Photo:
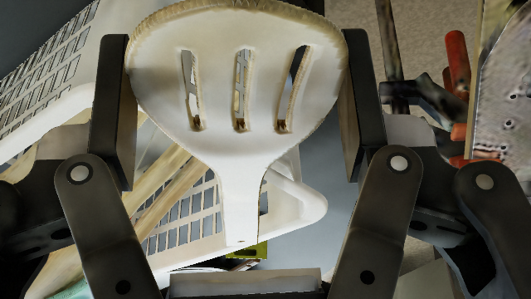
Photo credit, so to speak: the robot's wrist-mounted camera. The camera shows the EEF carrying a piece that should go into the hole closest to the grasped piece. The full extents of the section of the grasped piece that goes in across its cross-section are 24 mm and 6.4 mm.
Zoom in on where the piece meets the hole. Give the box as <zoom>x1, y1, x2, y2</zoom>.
<zoom>200, 190, 300, 290</zoom>
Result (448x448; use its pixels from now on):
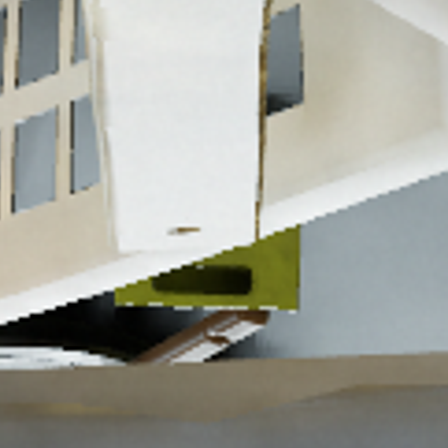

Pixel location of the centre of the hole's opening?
(201, 279)

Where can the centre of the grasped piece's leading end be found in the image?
(182, 230)

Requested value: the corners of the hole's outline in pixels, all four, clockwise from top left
(152, 263), (252, 266), (251, 296), (150, 292)

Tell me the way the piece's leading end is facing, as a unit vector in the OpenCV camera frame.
[-0.05, 0.32, 0.95]

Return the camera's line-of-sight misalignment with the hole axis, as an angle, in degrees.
1

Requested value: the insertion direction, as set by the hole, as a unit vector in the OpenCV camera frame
[-0.02, 0.18, 0.98]

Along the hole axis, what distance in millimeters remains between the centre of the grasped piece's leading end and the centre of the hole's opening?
Hard to tell from nearly end-on: probably 195 to 261 mm. A look from the side would help.

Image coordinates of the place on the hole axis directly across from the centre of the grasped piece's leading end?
(177, 269)

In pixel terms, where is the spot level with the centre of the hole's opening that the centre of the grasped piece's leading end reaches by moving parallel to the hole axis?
(205, 254)

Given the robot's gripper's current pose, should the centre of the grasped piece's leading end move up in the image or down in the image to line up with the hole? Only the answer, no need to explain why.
down

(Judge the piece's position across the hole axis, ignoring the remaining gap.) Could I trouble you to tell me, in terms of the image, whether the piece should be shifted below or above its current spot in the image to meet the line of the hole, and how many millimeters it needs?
Below, 6.1 mm

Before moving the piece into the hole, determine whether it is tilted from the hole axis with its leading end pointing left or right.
left

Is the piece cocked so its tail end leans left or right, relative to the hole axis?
right

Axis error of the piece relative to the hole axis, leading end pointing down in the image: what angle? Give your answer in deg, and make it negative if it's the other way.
8

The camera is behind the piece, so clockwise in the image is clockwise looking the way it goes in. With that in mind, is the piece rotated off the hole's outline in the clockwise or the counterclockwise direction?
It's rotated off in the counterclockwise direction.

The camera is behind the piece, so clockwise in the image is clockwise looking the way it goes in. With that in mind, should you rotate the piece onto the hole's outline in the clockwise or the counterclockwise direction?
Rotate it in the clockwise direction.
